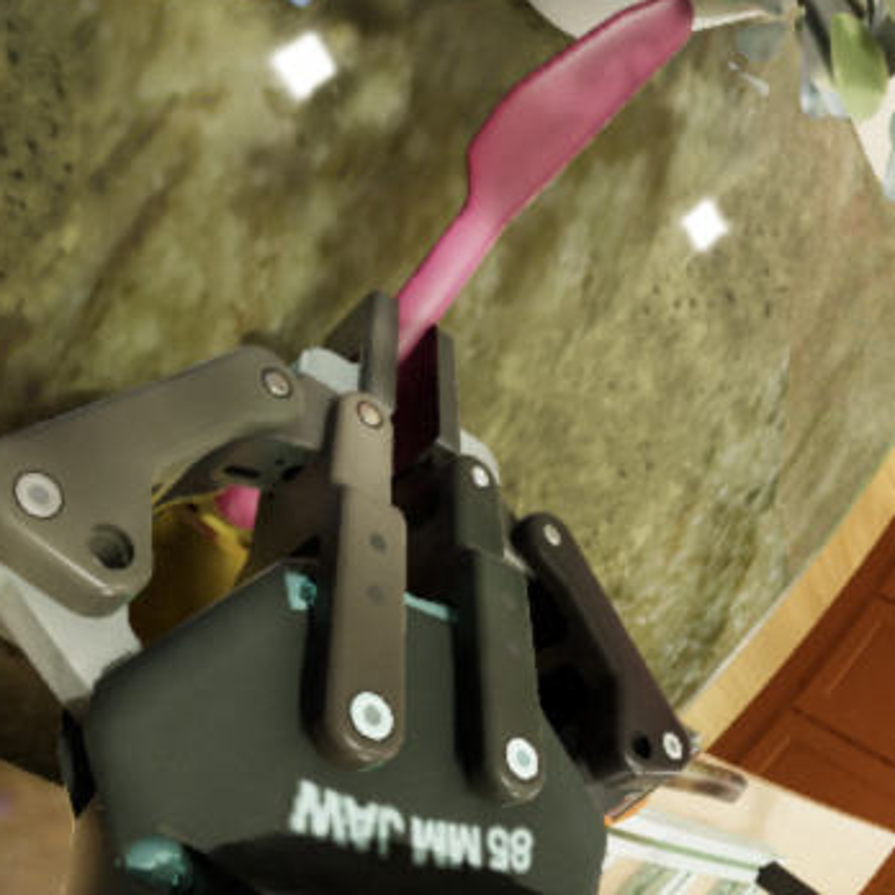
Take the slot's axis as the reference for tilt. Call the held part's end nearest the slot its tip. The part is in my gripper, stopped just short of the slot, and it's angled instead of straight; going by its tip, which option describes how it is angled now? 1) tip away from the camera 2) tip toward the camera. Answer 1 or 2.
1
